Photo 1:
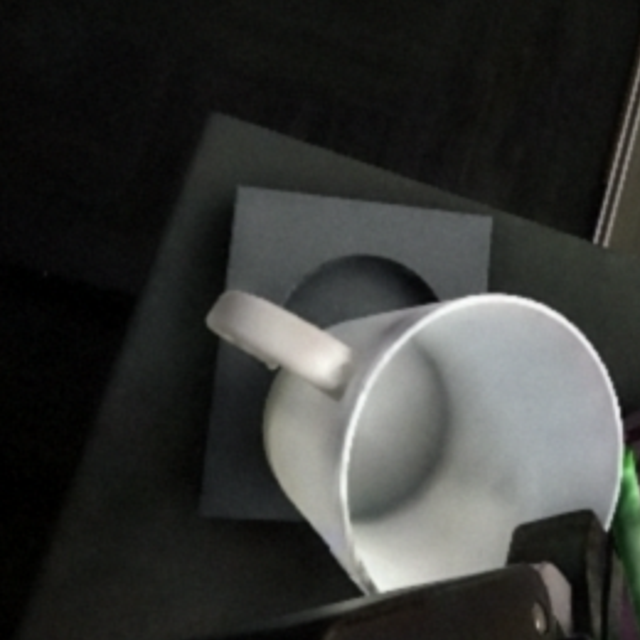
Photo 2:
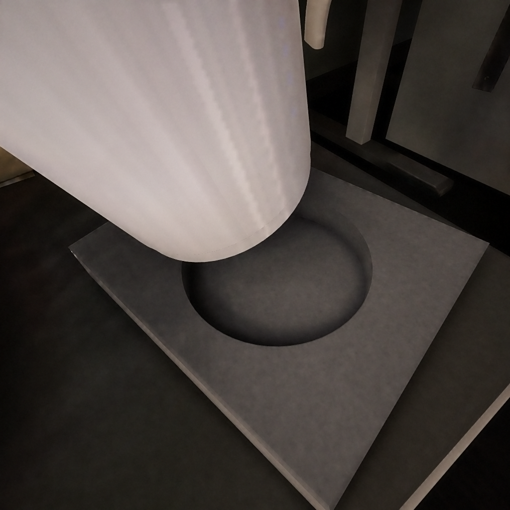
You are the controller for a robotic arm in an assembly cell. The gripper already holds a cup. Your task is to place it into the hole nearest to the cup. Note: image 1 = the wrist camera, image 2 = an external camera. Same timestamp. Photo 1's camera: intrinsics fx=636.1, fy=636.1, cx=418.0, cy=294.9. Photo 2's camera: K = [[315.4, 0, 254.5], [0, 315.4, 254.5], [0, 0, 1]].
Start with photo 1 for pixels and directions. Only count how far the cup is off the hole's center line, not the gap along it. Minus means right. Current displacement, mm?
3 mm

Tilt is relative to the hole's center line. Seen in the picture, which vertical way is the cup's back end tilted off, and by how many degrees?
Down, 2°

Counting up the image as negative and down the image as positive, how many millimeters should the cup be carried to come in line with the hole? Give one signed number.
-25 mm

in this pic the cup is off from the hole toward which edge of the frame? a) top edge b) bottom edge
b

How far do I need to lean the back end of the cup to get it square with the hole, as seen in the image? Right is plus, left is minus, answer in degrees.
-18°
